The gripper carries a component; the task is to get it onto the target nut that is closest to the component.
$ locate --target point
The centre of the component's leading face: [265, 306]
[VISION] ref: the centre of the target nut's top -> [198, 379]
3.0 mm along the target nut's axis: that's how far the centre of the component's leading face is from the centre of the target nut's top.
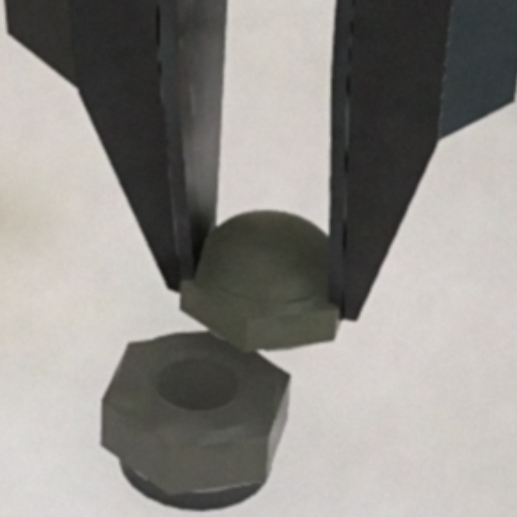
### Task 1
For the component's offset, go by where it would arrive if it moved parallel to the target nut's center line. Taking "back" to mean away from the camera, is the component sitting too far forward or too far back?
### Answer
too far back
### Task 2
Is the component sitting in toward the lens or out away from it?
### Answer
out
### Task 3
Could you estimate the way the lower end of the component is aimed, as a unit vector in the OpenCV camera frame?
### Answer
[0.01, 0.83, 0.56]
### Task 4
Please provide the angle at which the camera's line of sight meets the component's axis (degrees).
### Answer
53.4°
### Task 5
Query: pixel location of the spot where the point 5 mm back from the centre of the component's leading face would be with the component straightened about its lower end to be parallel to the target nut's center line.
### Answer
[269, 258]
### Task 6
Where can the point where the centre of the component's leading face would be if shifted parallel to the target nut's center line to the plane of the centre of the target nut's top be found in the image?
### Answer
[263, 335]
